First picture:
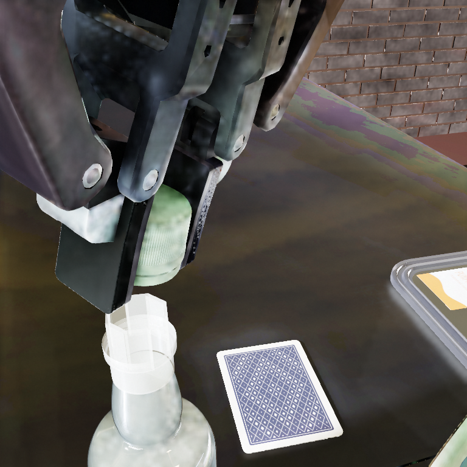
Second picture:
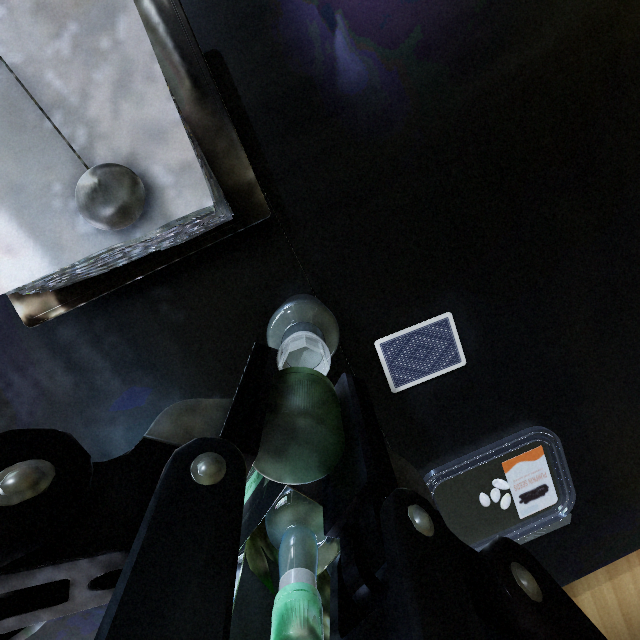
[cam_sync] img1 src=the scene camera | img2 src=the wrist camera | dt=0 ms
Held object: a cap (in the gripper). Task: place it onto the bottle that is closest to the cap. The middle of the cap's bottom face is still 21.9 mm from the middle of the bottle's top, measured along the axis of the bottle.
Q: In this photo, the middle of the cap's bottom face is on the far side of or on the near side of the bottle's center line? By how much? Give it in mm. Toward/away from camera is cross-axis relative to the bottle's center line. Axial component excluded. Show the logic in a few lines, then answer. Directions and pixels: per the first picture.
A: The first picture: leading end at (138, 259), bottle at (136, 312)
The second picture: leading end at (297, 399), bottle at (304, 367)
Let g be the gap along the axis, d the offset away from the first picture's camera, and s the offset to the right in the first picture
s ≈ 2.3 mm
In the first picture it looks 15.3 mm out along the axis: 0.79 g + 0.61 d - 0.01 s = 15.3
In the second picture it looks -2.2 mm across the axis (right is positive): 0.94 d + 0.35 s = -2.2
Solving: g = 21.9 mm, d = -3.2 mm
Answer: 3.2 mm to the near side
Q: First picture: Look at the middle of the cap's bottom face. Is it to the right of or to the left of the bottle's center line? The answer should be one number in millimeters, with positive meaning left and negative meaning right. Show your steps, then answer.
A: Leading end at (138, 259), bottle at (136, 312)
Gap along the axis ≈ 21.9 mm
Pushed straight on, it lands at (144, 317)
Its miss has a component of 7.3 px right
Scale that way ≈ 3.23 px/mm
Offset = 7.3 / 3.23 = 2.3 mm
Answer: -2.3
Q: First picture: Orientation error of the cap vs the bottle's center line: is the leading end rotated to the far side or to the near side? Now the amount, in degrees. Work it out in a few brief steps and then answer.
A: Leading end at (138, 259)
10 mm back along its center line: (142, 230)
If it were straight, that would be at (134, 229)
The difference has a component of 1.6 px to the near side
At about 1.72 px/mm, that's 1.6 / 1.72 = 0.9 mm
Its rear end leans asin(0.9 / 10) = 5° that way, so its leading end points to the far side
Answer: 5 deg to the far side
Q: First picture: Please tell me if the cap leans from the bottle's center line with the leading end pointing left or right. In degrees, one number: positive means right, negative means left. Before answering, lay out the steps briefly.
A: Leading end at (138, 259)
10 mm back along its center line: (142, 230)
If it were straight, that would be at (134, 229)
The difference has a component of 7.3 px right
At about 3.59 px/mm, that's 7.3 / 3.59 = 2.0 mm
Its rear end leans asin(2.0 / 10) = 12° that way, so its leading end points left
Answer: -12
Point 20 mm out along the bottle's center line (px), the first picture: (130, 259)
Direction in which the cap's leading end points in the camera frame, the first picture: [-0.22, 0.82, 0.53]
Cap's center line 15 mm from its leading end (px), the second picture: (296, 435)
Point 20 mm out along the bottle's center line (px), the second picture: (304, 387)
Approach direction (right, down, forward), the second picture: [-0.07, -0.14, 0.99]
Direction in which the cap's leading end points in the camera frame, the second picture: [-0.05, -0.36, 0.93]
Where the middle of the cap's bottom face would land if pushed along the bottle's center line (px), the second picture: (298, 375)
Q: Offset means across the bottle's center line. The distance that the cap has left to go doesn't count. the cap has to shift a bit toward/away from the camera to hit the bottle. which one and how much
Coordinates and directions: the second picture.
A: toward, 3.3 mm
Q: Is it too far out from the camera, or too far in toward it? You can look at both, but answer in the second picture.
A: Too far out from the camera, 3.3 mm.
